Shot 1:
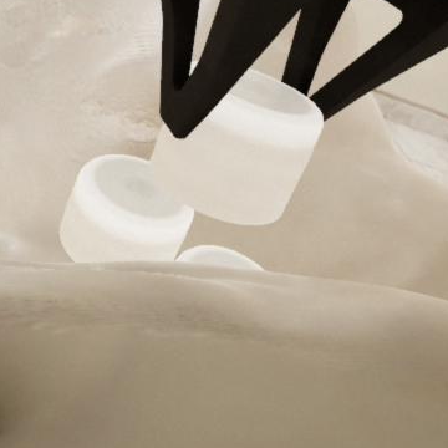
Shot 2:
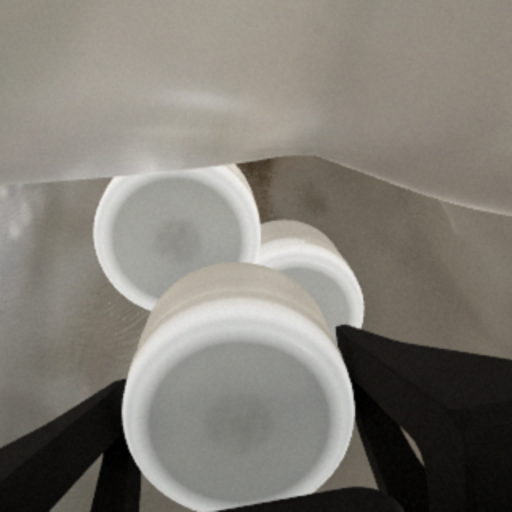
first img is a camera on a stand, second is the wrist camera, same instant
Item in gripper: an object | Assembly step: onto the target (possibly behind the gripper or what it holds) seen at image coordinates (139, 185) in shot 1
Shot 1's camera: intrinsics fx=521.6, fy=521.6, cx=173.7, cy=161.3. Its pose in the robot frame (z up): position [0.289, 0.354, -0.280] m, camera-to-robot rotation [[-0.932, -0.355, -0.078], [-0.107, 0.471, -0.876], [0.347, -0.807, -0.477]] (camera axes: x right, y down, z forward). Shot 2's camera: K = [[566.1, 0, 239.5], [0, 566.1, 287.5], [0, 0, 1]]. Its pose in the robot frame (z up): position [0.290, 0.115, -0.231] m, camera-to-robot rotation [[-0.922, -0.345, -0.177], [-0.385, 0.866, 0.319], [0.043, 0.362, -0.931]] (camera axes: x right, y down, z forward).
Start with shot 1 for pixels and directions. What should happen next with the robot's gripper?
Tilt the object's back end 2.9 degrees right and 3.2 degrees closer to the camera, pivoting on its leading end. Shift the object 27.9 mm left and 14.0 mm farther from the camera. Then slide it straight on.
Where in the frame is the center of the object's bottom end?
(217, 182)
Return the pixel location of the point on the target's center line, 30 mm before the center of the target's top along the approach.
(163, 126)
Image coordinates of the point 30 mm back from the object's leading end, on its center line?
(246, 111)
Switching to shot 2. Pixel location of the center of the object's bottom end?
(236, 353)
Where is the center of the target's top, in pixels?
(176, 242)
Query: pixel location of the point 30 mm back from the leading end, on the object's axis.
(238, 404)
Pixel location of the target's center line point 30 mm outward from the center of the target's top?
(168, 275)
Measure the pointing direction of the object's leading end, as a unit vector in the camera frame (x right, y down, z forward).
[-0.03, -0.29, 0.96]
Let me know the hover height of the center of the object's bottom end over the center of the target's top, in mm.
24.5 mm
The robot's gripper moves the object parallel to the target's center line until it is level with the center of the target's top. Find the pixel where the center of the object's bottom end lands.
(233, 317)
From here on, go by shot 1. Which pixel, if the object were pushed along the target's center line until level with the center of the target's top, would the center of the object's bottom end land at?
(193, 230)
